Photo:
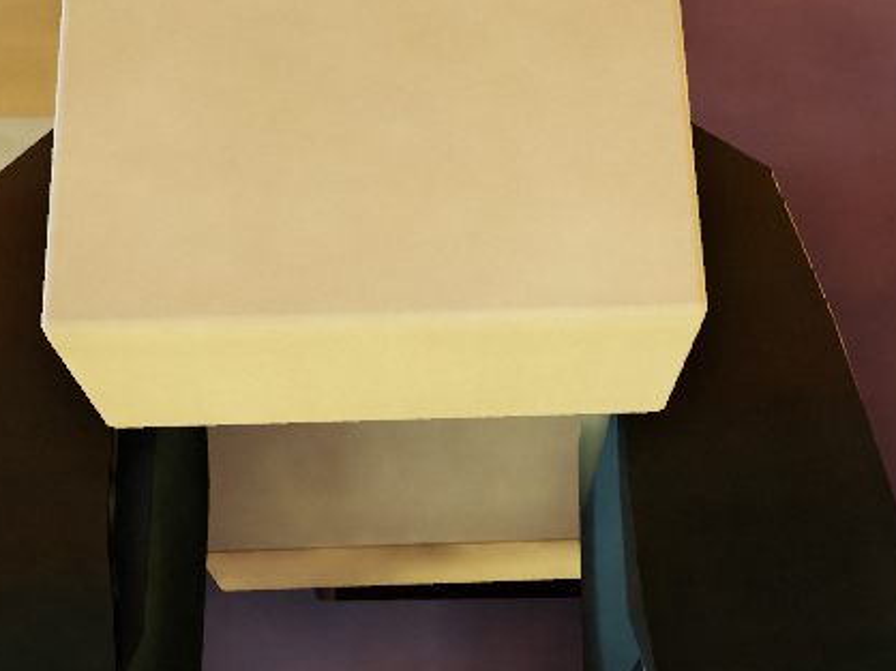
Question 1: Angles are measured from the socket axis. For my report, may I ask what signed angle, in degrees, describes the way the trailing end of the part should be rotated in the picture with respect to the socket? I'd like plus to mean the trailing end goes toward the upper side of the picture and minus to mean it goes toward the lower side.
-2°
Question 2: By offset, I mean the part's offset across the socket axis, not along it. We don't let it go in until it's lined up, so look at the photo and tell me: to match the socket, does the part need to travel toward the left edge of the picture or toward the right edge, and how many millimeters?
Toward the right edge, 7.6 mm
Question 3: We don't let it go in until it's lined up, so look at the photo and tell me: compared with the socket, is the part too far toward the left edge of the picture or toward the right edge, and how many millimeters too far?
Toward the left edge, 7.6 mm
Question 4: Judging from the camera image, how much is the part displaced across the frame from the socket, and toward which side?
7.6 mm toward the left
